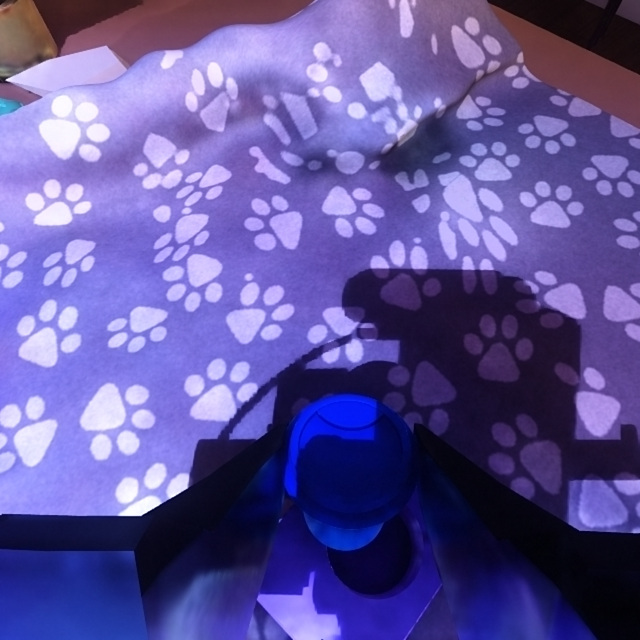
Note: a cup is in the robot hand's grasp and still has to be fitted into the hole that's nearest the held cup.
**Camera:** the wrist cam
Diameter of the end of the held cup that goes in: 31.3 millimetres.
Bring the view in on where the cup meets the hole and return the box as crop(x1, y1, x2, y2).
crop(220, 390, 470, 640)
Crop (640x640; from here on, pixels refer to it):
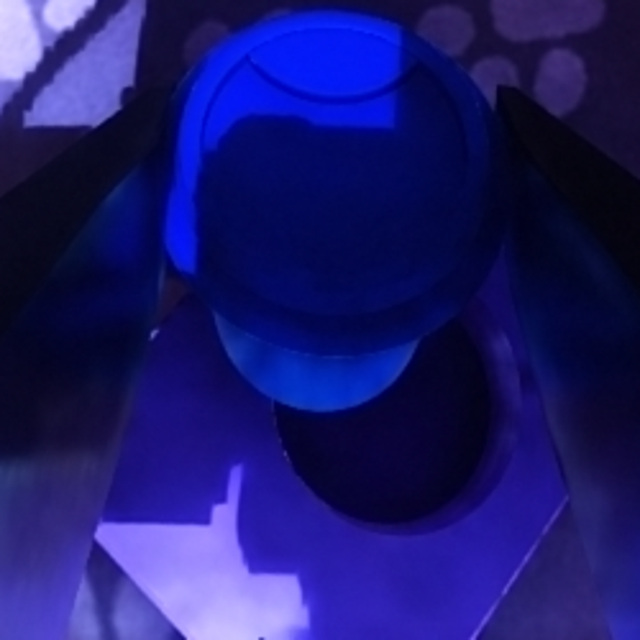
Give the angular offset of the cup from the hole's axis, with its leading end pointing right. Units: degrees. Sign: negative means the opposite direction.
-1
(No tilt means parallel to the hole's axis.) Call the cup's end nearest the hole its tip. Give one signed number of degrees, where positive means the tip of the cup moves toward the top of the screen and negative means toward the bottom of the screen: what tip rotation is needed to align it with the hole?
15
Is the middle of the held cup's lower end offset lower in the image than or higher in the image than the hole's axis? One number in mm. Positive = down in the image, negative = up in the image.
-10
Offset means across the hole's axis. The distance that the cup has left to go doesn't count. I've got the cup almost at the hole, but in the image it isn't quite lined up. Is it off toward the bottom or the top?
top
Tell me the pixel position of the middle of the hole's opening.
(395, 390)
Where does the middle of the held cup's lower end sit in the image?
(317, 304)
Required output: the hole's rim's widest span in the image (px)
278 px
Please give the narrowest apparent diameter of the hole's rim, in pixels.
247 px
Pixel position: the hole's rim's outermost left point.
(270, 390)
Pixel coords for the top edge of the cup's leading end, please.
(314, 206)
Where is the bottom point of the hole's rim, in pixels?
(402, 536)
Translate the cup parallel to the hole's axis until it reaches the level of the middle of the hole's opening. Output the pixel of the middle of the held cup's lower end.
(317, 308)
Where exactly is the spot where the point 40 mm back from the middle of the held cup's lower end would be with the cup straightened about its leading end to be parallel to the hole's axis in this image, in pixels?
(326, 263)
